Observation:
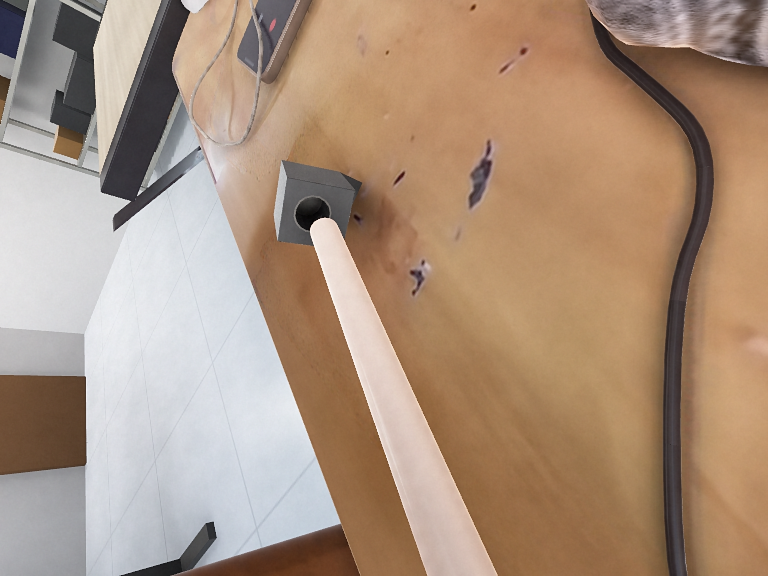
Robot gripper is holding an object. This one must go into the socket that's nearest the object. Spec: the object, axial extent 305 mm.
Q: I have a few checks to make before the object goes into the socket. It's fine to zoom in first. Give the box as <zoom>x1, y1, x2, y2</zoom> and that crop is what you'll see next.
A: <zoom>260, 170, 380, 290</zoom>
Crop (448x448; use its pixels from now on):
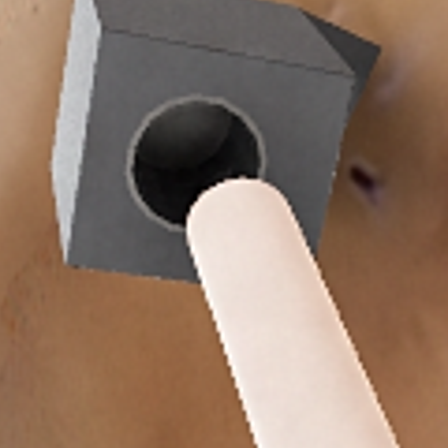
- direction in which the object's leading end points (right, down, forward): [-0.32, -0.58, 0.75]
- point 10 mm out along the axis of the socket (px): [209, 194]
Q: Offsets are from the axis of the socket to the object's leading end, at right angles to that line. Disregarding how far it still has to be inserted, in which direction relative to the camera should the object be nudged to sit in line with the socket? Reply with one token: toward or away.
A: toward
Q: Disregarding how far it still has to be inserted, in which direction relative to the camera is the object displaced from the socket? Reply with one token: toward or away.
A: away
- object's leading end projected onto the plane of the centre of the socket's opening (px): [218, 178]
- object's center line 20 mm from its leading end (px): [284, 328]
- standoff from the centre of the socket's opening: 16 mm
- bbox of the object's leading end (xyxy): [185, 176, 291, 272]
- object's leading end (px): [239, 225]
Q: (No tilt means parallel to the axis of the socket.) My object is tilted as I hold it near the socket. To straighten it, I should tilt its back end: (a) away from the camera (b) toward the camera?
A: b
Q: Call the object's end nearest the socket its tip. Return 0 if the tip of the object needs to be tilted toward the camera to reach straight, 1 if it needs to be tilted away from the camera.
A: 1
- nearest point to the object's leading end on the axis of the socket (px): [216, 212]
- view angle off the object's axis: 30 degrees
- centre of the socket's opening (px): [197, 165]
